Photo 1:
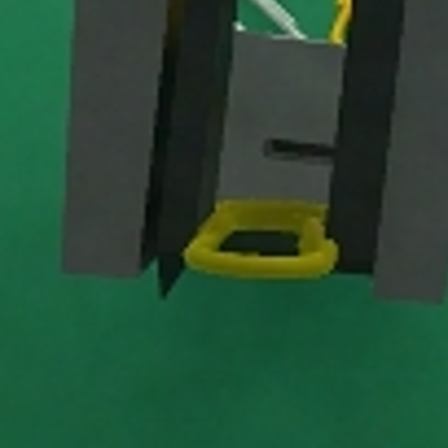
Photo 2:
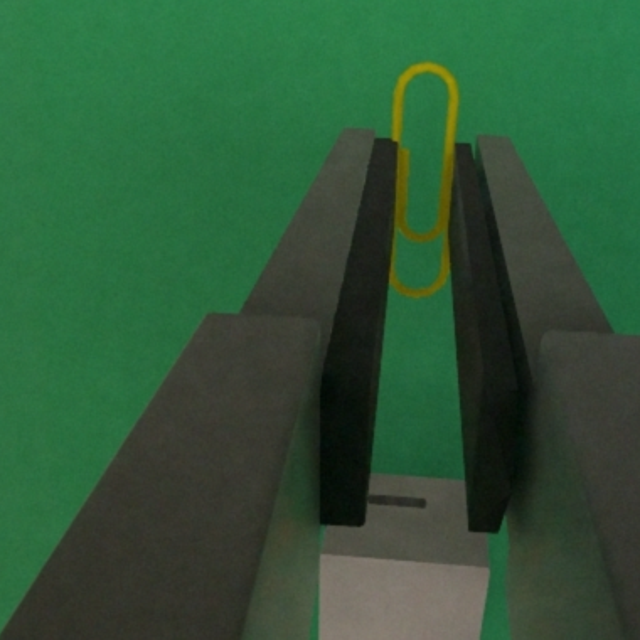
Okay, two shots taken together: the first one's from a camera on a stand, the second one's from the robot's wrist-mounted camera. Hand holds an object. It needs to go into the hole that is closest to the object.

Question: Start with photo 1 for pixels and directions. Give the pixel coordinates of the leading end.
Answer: (283, 207)

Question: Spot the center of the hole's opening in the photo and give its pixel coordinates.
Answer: (317, 154)

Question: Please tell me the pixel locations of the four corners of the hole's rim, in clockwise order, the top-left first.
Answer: (262, 137), (374, 151), (371, 171), (259, 157)

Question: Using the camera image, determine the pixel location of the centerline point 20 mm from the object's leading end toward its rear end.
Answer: (261, 240)

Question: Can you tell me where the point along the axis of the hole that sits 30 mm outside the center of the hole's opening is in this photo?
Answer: (299, 174)

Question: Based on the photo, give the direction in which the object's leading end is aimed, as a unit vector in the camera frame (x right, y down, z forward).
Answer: [-0.14, -0.03, 0.99]

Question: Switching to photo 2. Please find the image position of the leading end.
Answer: (415, 297)

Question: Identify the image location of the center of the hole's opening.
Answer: (397, 501)

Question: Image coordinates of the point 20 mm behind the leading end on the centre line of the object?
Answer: (425, 162)

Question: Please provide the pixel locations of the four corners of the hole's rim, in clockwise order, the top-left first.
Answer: (367, 493), (427, 498), (427, 508), (366, 503)

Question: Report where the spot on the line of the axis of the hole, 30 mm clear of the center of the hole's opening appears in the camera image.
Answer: (408, 345)

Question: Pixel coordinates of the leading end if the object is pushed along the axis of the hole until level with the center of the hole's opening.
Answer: (401, 490)

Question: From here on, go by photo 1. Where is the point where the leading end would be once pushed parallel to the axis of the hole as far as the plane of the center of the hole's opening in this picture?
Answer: (308, 176)

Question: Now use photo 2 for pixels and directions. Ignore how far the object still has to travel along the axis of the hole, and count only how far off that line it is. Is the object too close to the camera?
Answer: No.

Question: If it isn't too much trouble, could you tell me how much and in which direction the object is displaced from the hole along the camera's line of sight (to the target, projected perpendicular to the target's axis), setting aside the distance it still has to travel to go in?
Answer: 2.0 mm away from the camera

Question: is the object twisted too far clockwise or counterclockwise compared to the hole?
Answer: counterclockwise

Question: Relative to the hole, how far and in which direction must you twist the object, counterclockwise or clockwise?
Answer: Twist it 3° clockwise.

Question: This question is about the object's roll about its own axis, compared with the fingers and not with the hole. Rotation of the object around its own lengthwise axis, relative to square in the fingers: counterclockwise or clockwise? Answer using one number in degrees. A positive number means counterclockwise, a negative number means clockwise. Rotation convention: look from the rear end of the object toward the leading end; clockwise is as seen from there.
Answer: 2

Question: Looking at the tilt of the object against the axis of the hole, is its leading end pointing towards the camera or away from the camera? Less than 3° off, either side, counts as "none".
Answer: none

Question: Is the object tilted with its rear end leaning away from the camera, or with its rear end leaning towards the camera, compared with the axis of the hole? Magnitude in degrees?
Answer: 1° away
